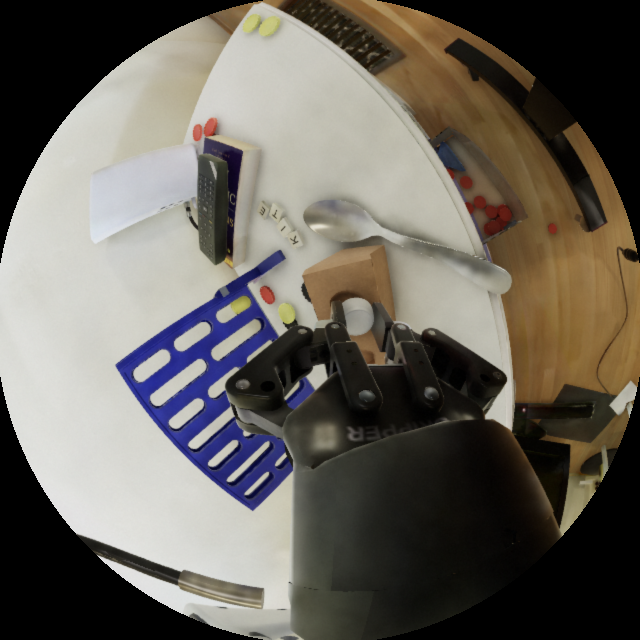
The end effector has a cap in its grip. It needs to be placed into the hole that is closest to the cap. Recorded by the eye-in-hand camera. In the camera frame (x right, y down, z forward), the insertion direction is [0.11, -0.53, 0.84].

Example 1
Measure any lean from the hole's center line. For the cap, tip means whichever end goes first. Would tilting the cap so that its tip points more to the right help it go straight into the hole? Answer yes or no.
yes

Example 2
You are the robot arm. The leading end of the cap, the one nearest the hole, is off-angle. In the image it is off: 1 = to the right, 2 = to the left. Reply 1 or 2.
2

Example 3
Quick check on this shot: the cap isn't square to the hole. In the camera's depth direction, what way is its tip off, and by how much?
Toward the camera, 6°

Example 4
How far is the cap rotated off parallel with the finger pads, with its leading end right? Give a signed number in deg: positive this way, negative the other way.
0
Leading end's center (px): [354, 312]
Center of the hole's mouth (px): [347, 306]
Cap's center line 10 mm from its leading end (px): [356, 320]
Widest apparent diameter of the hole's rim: 36 px
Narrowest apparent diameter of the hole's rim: 32 px
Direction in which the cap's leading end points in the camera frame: [-0.01, -0.60, 0.80]
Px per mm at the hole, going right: 1.2
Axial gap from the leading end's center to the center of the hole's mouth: 12 mm
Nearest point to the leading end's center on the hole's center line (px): [346, 314]
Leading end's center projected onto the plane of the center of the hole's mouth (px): [354, 305]
